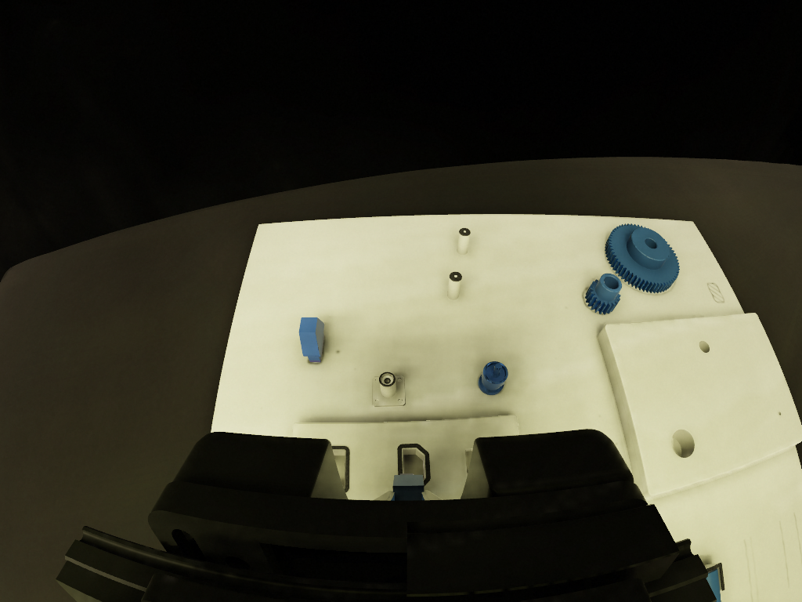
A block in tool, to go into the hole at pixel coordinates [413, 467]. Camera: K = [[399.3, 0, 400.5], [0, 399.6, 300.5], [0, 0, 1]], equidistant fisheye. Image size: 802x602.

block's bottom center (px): (408, 490)
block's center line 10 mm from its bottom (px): (408, 497)
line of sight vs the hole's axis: 12°
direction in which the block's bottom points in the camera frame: [0.02, 0.17, 0.99]

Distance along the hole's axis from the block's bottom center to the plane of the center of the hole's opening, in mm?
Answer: Unclear when looking along the axis: about 0 to 13 mm. A look from the side would settle it.
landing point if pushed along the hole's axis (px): (408, 492)
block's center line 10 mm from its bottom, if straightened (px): (408, 487)

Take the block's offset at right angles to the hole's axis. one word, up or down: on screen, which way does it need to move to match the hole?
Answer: up

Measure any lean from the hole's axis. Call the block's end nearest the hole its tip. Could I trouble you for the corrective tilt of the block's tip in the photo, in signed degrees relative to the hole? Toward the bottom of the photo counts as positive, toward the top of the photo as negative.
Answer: +26°

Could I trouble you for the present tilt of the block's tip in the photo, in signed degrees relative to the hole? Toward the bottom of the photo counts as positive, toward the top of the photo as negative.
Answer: -26°

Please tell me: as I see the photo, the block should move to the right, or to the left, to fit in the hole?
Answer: To the right
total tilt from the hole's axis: 26°
